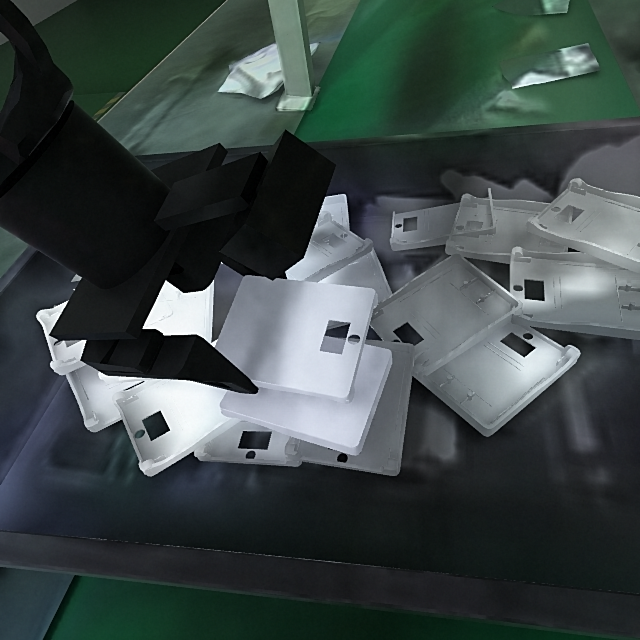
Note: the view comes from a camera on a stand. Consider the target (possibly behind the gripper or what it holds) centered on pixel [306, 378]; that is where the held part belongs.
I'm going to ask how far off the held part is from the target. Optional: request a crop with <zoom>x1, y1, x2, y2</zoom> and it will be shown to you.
<zoom>160, 200, 460, 500</zoom>
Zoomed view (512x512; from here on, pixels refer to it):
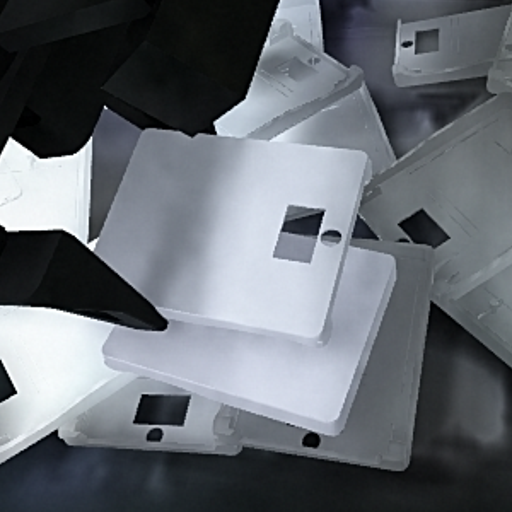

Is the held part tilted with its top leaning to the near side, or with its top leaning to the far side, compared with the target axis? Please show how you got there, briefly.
Leading end at (230, 234)
10 mm back along its center line: (222, 221)
If it were straight, that would be at (225, 216)
The difference has a component of 3.8 px to the near side
At about 2.2 px/mm, that's 3.8 / 2.2 = 1.7 mm
Its top leans asin(1.7 / 10) = 10° that way, so its leading end points to the far side
Answer: near side

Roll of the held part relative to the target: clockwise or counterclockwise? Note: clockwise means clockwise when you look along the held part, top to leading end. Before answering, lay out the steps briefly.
Across its leading end, its midline runs from (201, 325) to (257, 152)
Matched to the target, that would run from (195, 324) to (262, 153)
So it's rolled about 3° counterclockwise
Answer: counterclockwise

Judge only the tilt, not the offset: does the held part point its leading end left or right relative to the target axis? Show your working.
Leading end at (230, 234)
10 mm back along its center line: (222, 221)
If it were straight, that would be at (225, 216)
The difference has a component of 4.4 px left
At about 2.98 px/mm, that's 4.4 / 2.98 = 1.5 mm
Its top leans asin(1.5 / 10) = 9° that way, so its leading end points right
Answer: right

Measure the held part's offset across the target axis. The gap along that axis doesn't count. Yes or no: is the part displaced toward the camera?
No

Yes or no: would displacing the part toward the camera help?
Yes
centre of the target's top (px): (249, 303)
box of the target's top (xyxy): [95, 208, 399, 427]
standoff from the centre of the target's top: 17.4 mm
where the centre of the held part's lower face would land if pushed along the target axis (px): (240, 265)
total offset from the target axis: 17.7 mm
